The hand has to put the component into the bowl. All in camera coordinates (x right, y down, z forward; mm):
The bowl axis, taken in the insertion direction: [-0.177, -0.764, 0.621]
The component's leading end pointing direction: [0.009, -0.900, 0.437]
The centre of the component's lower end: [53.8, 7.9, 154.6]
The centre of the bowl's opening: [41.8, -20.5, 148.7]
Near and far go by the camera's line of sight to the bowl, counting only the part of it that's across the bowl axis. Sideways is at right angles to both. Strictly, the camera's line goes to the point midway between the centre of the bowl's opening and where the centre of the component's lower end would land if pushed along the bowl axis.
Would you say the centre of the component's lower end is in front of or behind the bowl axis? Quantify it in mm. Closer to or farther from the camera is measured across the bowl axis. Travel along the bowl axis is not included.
behind, 24 mm

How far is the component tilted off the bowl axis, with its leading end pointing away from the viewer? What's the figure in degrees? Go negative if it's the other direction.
-6

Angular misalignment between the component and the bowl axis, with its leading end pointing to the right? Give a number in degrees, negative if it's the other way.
16
